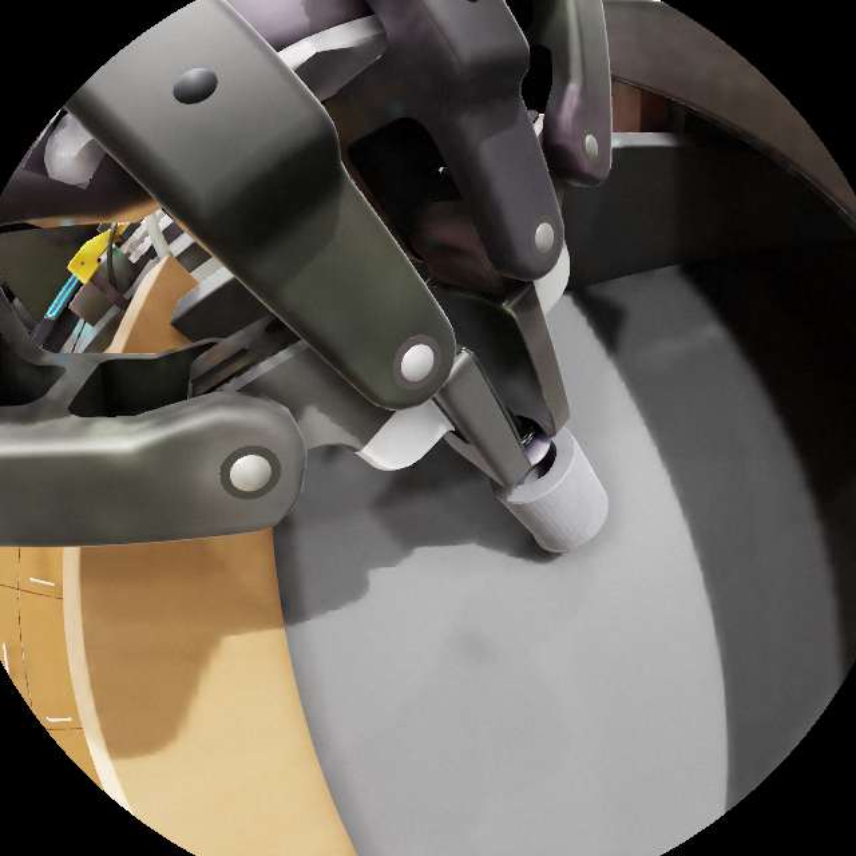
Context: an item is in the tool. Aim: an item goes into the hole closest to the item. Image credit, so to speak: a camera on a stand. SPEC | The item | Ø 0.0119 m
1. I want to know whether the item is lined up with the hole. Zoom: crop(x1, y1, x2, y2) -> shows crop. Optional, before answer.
crop(480, 390, 620, 530)
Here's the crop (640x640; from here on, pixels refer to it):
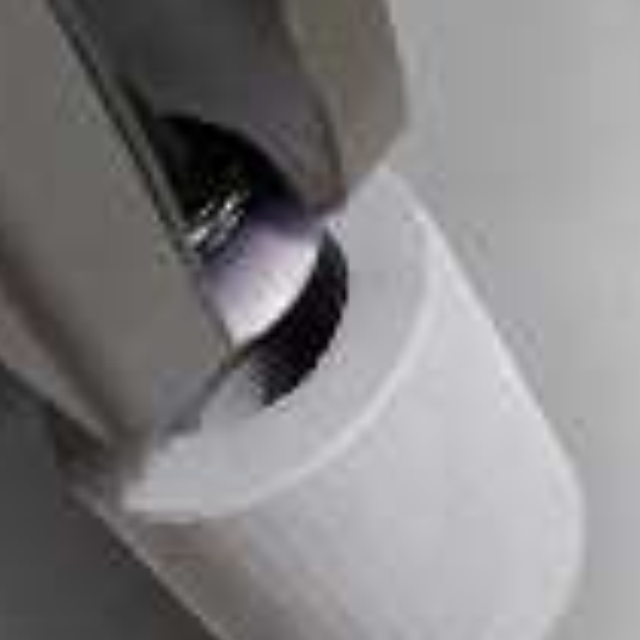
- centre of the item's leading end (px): [236, 280]
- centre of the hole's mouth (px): [226, 319]
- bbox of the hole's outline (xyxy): [111, 213, 349, 434]
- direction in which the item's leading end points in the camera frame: [0.69, 0.64, 0.35]
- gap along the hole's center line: 2.5 mm
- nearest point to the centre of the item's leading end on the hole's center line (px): [204, 291]
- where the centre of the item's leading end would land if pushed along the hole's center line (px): [257, 309]
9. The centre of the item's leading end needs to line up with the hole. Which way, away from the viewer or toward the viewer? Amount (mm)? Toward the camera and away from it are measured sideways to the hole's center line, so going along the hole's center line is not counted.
away, 0.9 mm
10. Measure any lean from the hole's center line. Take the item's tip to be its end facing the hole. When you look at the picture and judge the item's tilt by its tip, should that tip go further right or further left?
The tip should go further left.
